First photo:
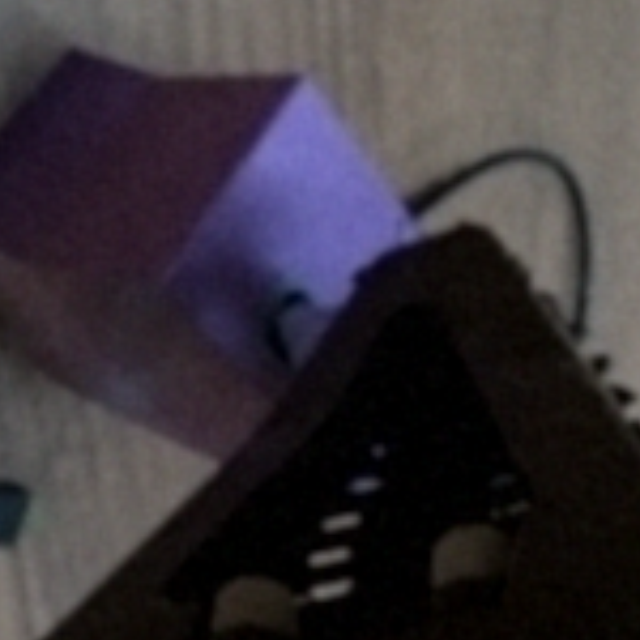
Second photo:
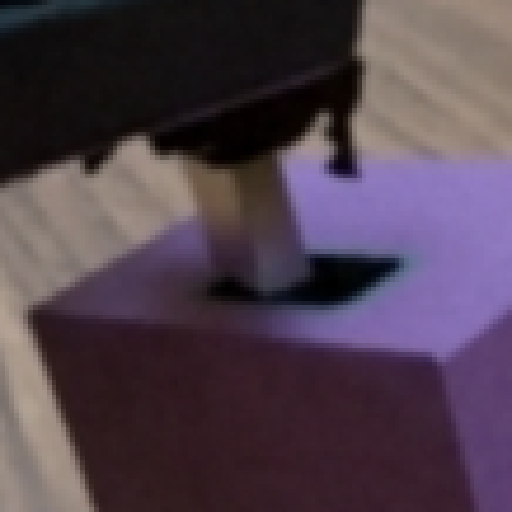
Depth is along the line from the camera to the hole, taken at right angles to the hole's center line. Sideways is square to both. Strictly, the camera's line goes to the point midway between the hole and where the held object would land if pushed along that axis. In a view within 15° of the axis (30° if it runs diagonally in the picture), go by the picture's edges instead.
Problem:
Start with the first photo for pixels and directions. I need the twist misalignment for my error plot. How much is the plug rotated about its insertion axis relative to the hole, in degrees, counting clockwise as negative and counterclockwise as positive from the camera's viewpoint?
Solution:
-22°
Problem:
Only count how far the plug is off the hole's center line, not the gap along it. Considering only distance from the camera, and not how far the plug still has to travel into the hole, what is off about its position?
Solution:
It is too close to the camera
